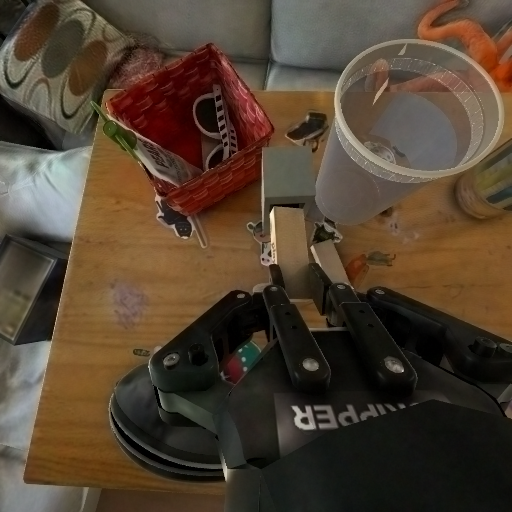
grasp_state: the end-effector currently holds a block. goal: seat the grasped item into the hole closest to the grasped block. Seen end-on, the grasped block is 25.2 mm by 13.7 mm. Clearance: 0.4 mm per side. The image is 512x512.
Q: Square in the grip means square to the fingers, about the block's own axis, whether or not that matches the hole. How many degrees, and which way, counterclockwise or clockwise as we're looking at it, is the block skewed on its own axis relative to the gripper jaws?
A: 10 degrees clockwise
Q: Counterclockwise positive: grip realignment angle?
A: +10°
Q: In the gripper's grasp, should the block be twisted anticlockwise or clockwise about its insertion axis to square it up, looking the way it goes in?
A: Anticlockwise
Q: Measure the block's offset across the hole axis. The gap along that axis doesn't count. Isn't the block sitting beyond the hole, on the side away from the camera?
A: No
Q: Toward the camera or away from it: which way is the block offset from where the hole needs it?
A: Toward
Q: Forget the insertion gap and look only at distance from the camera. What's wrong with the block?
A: Too close to the camera.
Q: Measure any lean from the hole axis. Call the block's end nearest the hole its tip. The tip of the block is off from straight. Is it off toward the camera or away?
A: away
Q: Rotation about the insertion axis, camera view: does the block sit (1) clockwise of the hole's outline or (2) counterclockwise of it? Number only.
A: 1
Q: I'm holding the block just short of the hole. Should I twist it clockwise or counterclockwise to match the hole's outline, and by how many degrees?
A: Counterclockwise, 12 degrees.
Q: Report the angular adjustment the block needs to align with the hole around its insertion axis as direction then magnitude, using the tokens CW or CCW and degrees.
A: CCW 12
